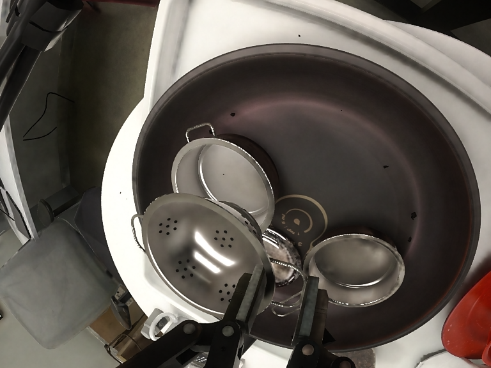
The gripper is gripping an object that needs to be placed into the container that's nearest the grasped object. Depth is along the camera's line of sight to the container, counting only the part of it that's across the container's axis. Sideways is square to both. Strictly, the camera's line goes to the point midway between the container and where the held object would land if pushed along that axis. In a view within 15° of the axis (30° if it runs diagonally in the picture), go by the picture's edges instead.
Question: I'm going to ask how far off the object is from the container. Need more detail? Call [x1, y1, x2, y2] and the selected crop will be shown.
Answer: [100, 80, 370, 350]
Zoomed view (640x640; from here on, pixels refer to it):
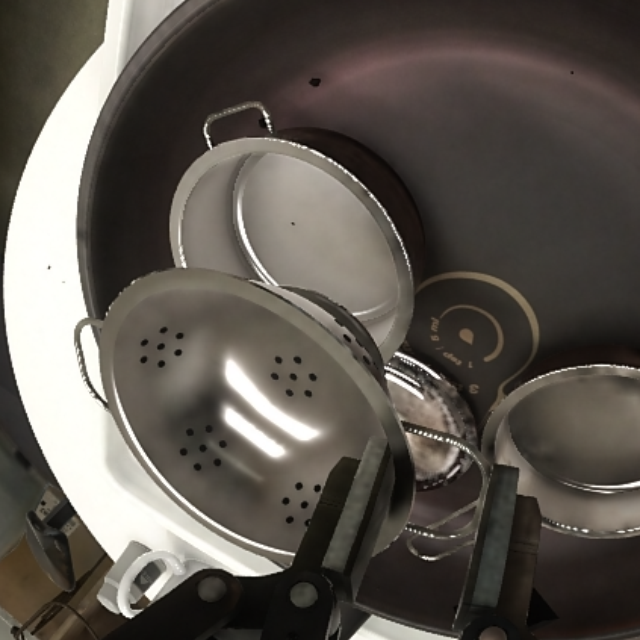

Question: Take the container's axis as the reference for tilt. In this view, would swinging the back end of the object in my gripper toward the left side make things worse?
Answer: Yes

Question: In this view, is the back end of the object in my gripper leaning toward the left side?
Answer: Yes

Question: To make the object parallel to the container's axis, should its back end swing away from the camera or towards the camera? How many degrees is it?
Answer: Away, 5°

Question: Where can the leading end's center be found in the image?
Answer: (303, 365)

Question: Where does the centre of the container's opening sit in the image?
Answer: (279, 272)

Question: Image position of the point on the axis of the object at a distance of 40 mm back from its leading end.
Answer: (236, 439)

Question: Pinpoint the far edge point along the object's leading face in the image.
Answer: (261, 406)

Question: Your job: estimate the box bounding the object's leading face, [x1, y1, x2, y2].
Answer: [229, 284, 386, 436]

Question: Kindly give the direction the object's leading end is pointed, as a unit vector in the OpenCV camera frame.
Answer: [0.40, -0.35, 0.85]

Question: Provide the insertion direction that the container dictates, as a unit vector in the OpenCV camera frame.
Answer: [0.40, -0.44, 0.81]

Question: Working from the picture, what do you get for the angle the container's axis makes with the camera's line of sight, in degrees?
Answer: 43°

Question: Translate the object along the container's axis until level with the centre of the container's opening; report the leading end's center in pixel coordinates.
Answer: (340, 318)

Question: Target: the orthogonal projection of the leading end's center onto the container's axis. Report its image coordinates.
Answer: (236, 314)

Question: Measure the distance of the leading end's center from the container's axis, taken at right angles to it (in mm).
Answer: 27 mm
